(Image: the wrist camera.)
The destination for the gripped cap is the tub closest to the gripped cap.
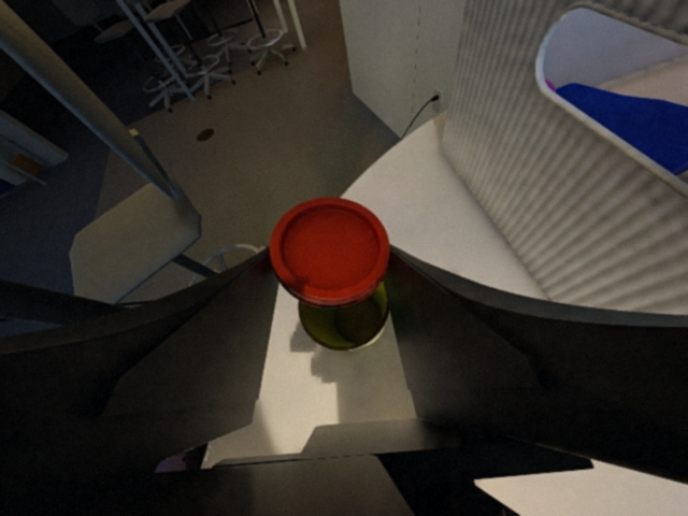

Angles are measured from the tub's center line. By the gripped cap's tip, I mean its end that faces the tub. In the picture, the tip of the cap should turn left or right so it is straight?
right
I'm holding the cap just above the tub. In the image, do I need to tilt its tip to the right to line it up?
Yes
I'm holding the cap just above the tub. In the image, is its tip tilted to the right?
No
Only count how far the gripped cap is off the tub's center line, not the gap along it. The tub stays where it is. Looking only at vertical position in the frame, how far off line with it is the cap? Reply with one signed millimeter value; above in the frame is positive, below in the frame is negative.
+18 mm
